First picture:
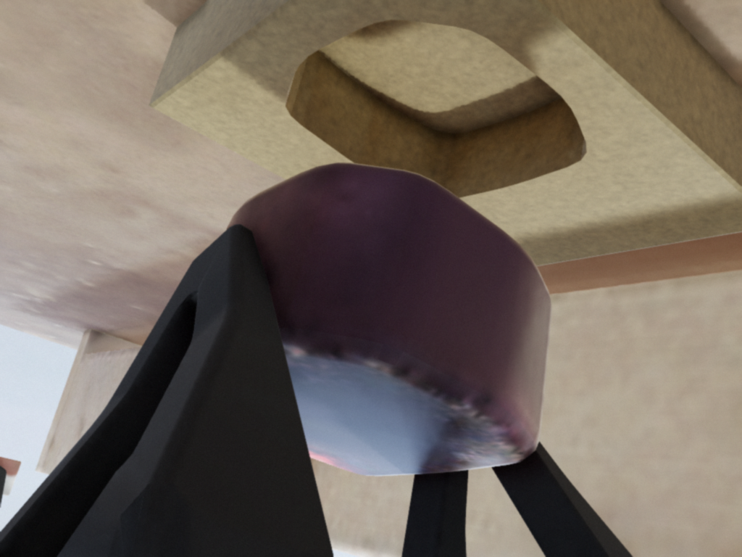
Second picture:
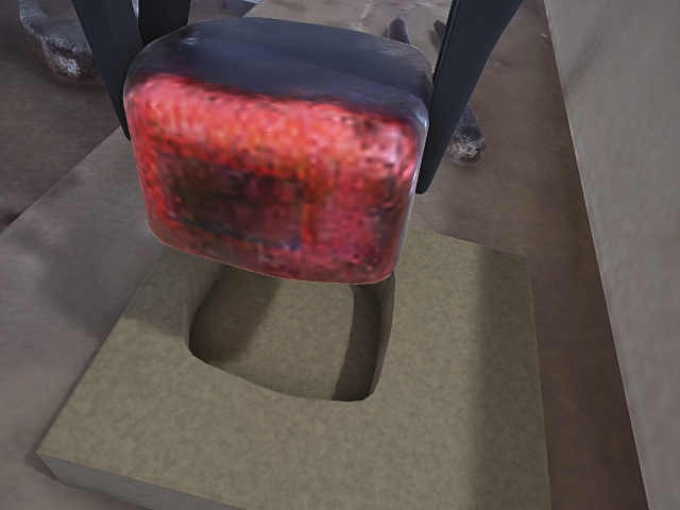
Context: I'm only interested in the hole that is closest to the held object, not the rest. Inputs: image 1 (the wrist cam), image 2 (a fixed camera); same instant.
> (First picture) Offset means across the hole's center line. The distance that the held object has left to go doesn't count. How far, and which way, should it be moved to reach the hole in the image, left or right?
3.5 mm right
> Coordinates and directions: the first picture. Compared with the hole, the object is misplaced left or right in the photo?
Left
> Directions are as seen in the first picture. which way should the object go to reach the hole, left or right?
right
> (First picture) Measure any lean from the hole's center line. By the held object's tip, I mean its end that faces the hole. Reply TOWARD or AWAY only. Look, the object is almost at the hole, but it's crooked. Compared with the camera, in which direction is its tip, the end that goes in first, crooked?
AWAY
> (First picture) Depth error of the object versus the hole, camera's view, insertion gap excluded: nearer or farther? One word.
nearer
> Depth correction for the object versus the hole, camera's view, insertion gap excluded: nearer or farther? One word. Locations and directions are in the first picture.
farther
